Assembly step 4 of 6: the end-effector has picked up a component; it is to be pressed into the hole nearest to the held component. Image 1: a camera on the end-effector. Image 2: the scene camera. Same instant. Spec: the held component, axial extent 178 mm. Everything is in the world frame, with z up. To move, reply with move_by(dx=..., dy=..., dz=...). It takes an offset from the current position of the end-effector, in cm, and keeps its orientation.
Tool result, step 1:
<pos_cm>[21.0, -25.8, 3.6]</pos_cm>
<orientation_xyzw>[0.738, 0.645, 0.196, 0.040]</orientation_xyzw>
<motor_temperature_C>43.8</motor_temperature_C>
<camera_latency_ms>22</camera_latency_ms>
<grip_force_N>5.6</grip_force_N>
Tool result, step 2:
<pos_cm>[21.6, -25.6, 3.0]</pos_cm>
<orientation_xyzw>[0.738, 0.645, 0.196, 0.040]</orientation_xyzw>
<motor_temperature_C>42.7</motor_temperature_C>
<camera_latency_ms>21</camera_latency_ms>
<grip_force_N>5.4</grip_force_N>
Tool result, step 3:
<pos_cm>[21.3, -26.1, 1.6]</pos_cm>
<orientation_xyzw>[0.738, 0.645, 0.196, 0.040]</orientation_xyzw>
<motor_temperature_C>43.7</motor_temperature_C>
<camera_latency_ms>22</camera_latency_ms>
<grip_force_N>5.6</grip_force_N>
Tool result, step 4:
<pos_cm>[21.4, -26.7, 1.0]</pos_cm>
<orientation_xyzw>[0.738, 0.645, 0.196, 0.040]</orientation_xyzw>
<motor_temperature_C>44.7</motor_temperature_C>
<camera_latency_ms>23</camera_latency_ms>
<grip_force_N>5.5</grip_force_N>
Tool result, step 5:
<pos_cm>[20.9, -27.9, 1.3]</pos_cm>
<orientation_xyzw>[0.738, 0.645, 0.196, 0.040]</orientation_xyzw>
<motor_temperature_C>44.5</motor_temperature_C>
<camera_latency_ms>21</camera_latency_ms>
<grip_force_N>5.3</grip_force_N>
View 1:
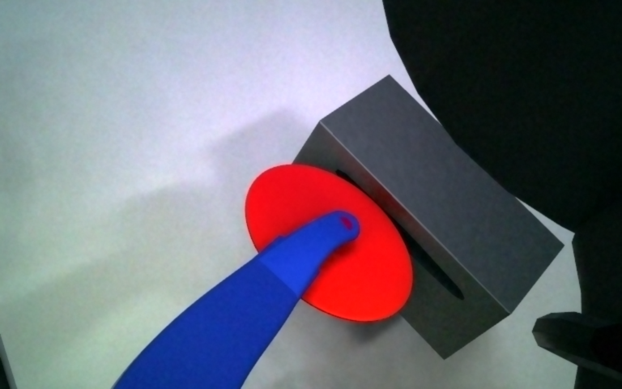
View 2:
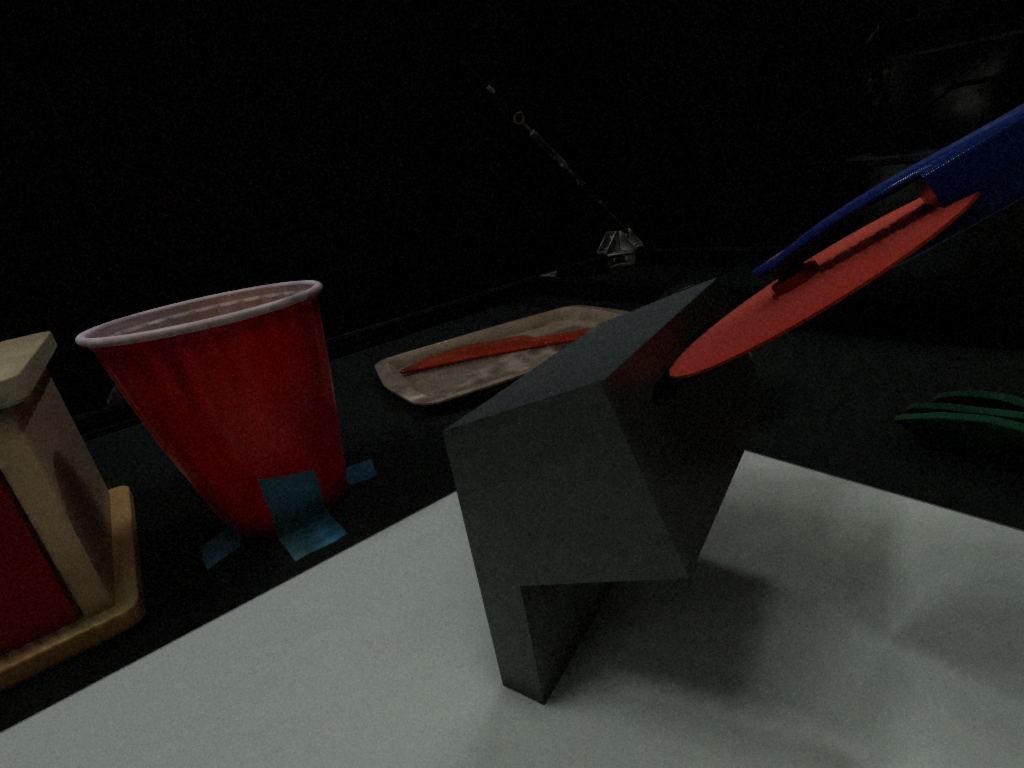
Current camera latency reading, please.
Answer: 21 ms

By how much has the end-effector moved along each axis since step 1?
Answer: [-0.1, -2.1, -2.3]
